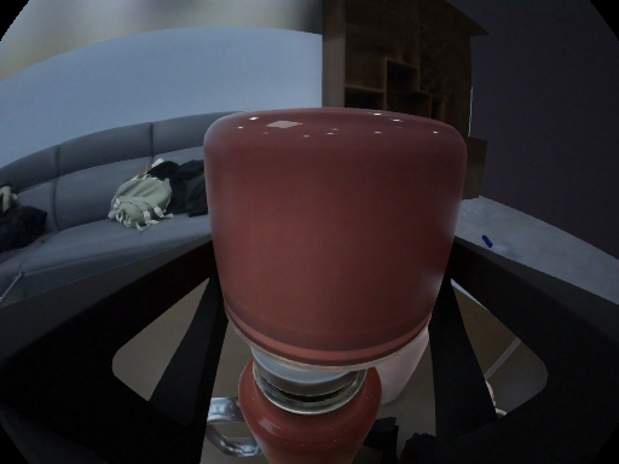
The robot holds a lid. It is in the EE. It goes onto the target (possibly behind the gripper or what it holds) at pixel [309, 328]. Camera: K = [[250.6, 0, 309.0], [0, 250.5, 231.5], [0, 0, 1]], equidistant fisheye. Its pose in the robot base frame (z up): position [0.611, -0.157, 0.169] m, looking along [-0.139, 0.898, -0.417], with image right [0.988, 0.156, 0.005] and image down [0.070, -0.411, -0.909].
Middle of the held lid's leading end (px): [329, 285]
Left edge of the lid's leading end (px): [229, 279]
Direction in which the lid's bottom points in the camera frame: [-0.01, 0.91, 0.42]
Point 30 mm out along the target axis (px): [310, 269]
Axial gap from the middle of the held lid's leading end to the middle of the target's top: 31.5 mm
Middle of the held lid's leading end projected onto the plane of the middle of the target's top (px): [324, 349]
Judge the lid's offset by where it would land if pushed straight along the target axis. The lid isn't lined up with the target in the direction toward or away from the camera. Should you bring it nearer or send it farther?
Farther
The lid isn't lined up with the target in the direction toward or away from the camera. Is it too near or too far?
Too near
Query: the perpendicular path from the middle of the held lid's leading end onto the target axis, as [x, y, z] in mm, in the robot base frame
[-7.4, 10.4, 0.0]
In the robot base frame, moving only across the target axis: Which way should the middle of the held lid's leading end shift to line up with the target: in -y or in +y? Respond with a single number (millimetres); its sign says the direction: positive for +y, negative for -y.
10.4
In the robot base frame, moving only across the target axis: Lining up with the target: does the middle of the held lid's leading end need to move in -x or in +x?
-x
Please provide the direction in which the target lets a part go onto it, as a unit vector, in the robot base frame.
[0.00, 0.00, -1.00]
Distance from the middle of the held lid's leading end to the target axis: 12.8 mm
